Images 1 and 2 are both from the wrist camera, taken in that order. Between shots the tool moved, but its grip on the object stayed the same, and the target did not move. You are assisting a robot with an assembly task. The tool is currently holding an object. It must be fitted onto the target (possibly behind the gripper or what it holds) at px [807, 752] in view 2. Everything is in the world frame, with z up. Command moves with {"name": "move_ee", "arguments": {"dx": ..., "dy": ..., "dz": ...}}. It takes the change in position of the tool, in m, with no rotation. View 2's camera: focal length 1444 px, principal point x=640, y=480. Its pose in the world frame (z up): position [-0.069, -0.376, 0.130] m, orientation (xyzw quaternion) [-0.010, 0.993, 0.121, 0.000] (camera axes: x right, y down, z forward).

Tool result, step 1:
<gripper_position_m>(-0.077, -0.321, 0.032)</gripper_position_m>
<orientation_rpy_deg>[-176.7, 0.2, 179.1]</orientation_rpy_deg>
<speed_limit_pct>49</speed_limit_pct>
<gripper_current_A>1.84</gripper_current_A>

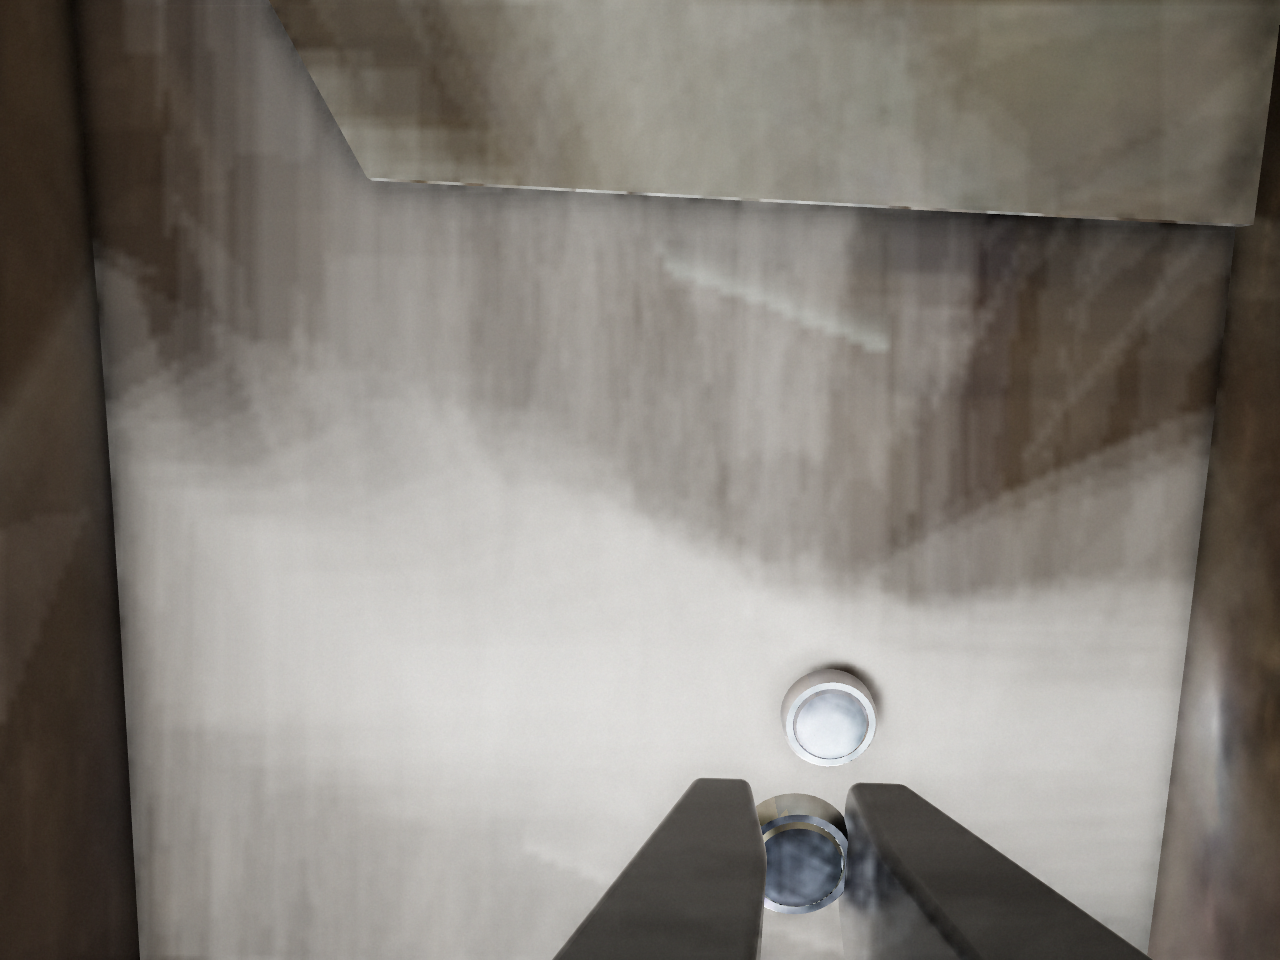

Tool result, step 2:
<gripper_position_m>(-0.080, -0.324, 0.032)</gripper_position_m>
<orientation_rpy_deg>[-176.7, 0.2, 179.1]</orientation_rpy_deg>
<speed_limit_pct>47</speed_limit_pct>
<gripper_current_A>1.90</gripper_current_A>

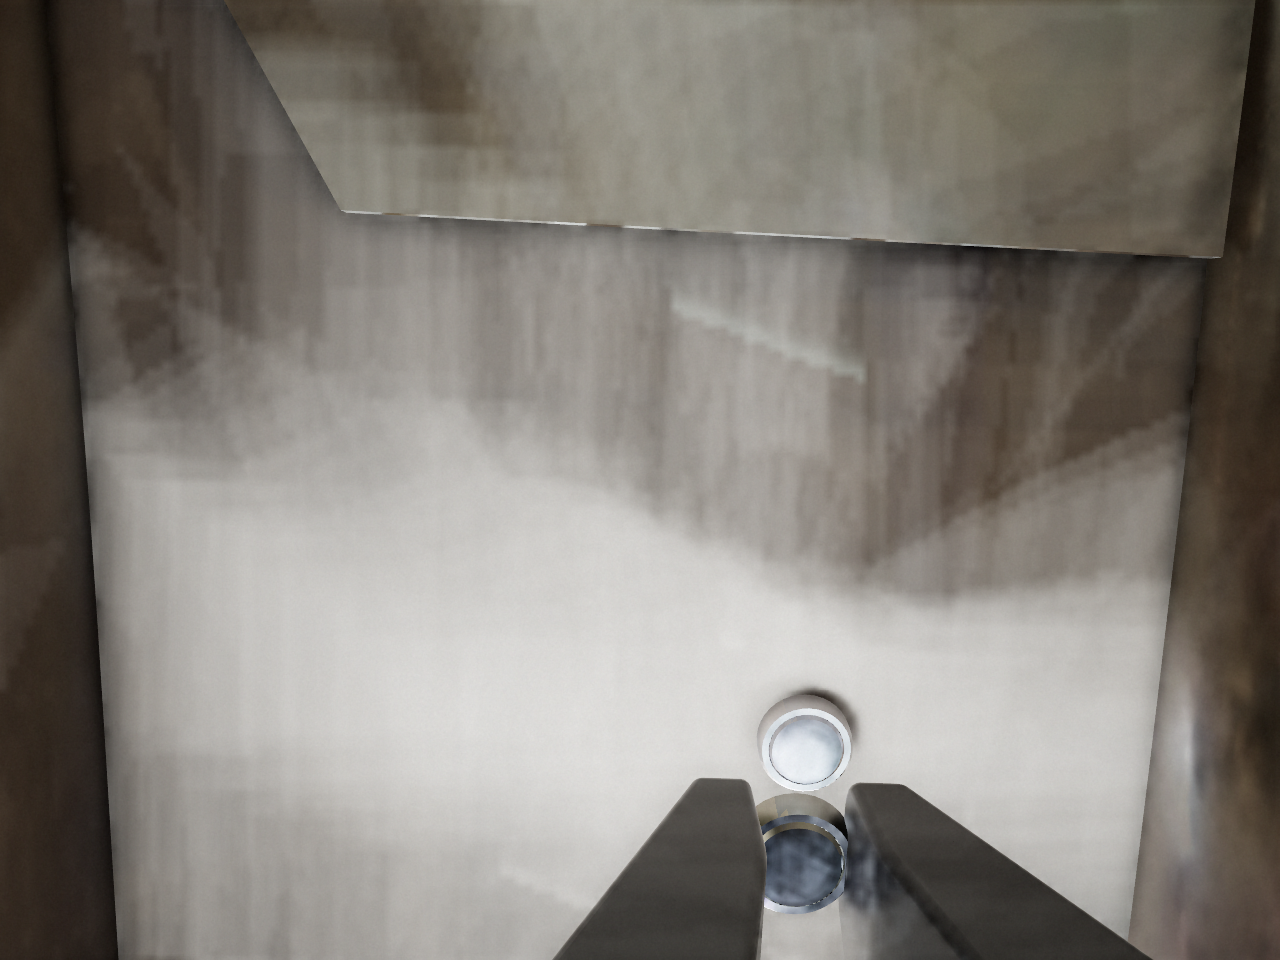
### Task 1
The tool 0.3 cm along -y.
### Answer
{"name": "move_ee", "arguments": {"dx": 0.000, "dy": -0.003, "dz": 0.000}}
